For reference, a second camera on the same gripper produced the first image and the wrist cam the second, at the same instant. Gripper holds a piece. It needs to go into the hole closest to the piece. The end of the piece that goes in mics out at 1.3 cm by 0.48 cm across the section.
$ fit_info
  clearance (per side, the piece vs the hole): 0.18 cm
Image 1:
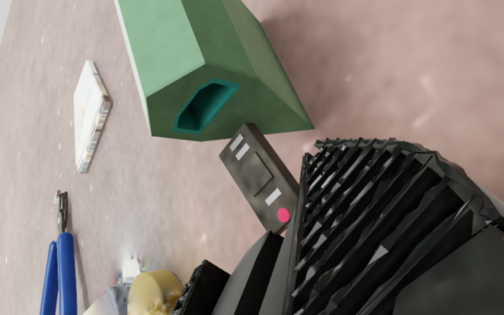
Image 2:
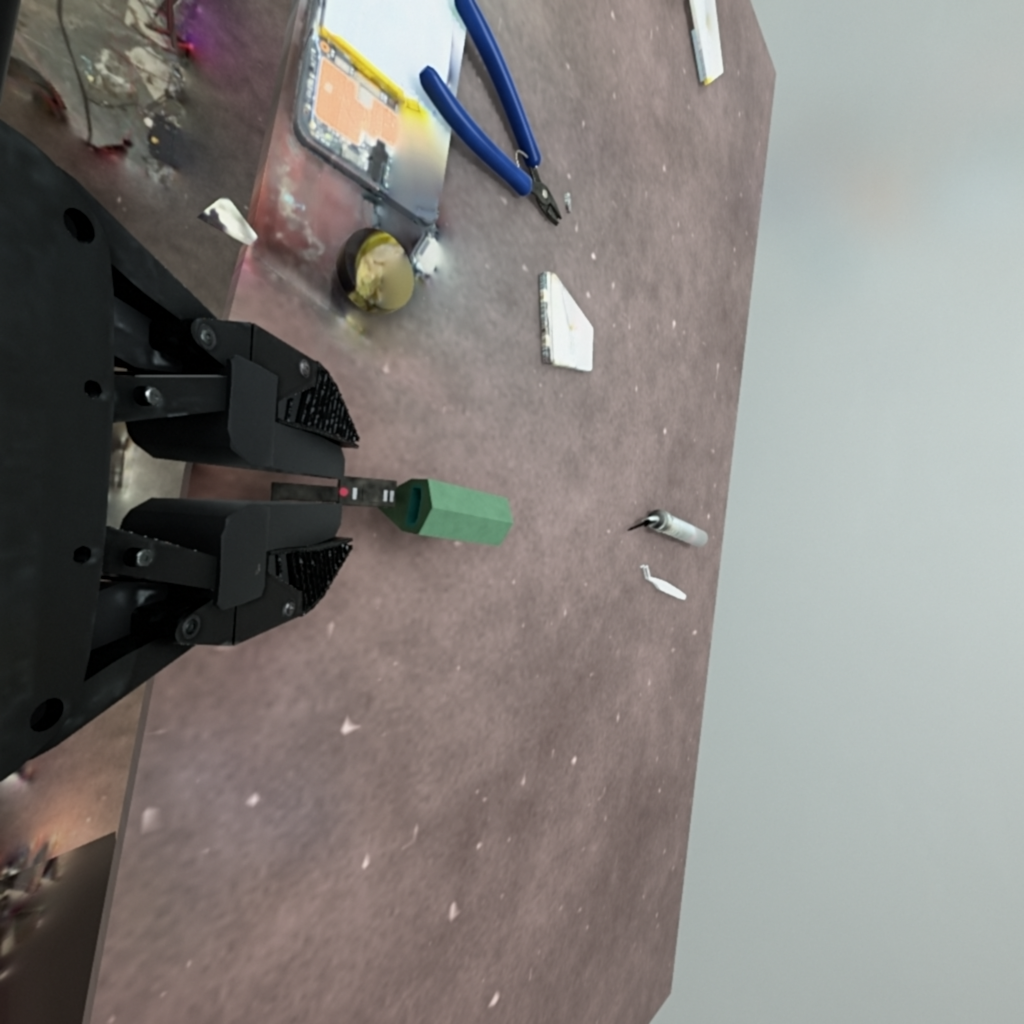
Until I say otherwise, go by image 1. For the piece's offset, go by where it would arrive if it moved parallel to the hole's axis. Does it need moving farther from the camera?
No.
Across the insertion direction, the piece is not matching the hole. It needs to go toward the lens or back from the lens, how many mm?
Toward the lens, 10.9 mm.
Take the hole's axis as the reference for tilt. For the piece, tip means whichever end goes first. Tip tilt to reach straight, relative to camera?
2° away from the camera.
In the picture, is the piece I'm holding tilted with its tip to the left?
Yes
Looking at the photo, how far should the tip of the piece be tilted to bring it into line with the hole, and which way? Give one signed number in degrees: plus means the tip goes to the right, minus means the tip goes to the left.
11°
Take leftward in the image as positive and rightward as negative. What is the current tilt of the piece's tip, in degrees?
11°
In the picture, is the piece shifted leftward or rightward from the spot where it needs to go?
It's shifted rightward.
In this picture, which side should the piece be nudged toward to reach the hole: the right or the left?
It should be nudged toward the left.
